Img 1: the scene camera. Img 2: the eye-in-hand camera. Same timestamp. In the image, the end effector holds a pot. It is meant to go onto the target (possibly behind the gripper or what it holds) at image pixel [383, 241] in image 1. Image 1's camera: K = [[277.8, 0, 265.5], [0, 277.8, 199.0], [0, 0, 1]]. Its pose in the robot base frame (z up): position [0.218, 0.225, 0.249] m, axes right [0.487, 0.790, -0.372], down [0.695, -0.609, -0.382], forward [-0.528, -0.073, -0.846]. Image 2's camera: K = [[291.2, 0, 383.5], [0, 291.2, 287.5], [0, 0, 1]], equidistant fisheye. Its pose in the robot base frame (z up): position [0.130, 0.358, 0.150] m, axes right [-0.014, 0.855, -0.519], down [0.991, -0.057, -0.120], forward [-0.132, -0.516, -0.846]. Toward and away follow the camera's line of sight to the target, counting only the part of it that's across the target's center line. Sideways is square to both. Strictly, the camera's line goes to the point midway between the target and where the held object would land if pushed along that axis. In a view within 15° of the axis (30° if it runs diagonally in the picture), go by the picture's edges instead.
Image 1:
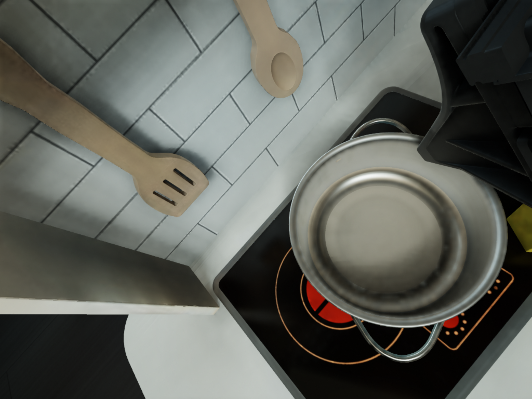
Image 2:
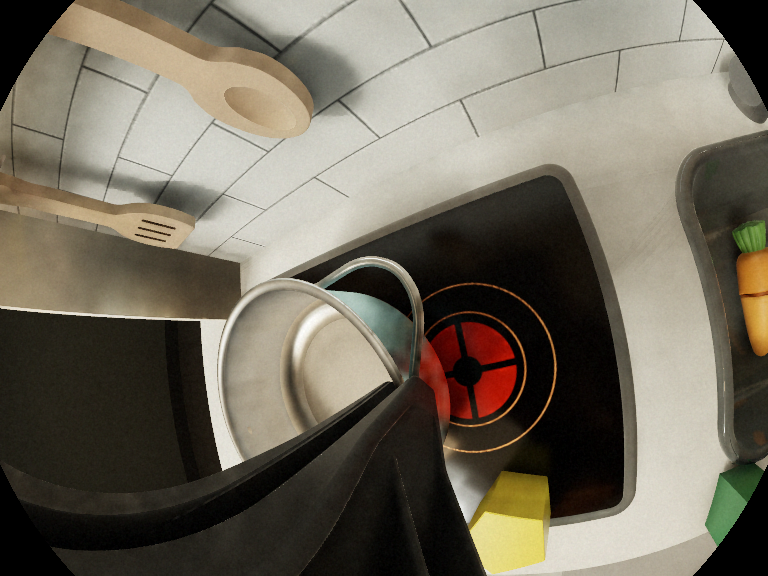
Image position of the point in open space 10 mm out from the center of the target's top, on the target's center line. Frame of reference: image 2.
(368, 392)
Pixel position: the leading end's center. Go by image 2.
(357, 392)
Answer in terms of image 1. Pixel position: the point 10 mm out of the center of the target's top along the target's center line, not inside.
(383, 238)
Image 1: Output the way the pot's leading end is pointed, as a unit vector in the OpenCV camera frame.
[0.30, 0.32, 0.90]
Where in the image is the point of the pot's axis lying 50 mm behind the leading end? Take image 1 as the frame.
(385, 220)
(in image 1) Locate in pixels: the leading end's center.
(379, 236)
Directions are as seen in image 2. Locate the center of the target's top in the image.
(377, 389)
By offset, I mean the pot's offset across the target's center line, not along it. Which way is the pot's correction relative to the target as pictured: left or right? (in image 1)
Right
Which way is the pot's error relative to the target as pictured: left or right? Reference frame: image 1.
Left
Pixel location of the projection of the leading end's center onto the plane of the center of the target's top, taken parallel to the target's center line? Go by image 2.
(374, 387)
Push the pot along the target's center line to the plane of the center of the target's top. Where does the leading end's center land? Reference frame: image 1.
(380, 241)
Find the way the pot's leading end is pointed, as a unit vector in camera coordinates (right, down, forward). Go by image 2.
[0.50, 0.02, 0.87]
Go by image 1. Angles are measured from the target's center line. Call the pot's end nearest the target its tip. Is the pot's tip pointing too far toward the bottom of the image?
No
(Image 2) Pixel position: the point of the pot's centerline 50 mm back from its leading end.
(290, 422)
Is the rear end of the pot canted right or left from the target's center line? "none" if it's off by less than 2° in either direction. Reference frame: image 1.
Right
